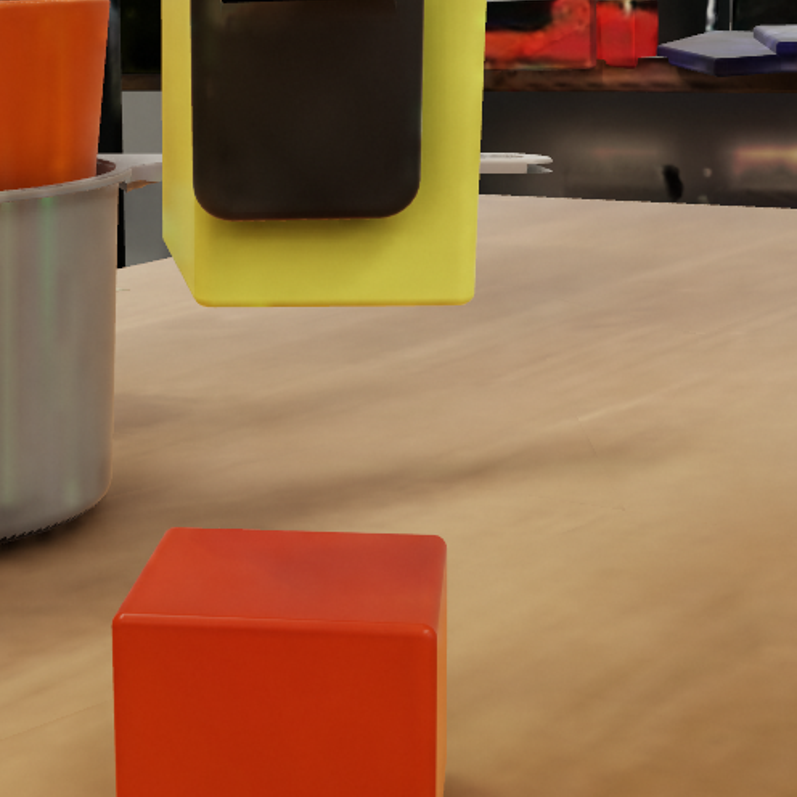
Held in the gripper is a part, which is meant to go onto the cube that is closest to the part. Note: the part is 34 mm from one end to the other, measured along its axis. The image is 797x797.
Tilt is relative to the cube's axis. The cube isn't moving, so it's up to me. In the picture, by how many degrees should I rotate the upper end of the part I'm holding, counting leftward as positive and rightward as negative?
2.2°
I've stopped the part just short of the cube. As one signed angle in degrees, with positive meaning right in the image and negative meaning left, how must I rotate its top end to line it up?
-2.2°
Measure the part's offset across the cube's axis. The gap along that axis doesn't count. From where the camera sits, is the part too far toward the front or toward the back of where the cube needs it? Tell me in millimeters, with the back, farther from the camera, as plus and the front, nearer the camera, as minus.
+7.9 mm
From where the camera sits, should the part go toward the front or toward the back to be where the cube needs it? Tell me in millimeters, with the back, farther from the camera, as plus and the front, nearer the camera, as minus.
-7.9 mm
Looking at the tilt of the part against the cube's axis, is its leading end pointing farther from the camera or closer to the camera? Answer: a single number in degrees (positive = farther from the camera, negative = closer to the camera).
+6.7
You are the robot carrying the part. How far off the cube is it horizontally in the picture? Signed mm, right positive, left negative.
+2.9 mm
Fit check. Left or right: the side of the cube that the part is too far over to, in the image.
Right
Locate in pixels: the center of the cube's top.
(287, 570)
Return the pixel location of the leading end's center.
(308, 274)
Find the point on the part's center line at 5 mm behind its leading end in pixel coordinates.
(309, 229)
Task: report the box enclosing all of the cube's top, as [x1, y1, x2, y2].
[109, 524, 446, 624]
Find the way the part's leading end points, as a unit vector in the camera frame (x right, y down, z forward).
[0.01, 0.95, 0.30]
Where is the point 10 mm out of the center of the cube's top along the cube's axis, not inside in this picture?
(285, 479)
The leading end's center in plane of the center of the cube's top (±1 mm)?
no
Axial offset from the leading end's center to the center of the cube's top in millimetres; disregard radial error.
30.8 mm
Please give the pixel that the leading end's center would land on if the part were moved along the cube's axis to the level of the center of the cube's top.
(313, 548)
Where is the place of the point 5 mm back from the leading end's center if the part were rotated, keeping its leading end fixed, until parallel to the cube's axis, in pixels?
(307, 228)
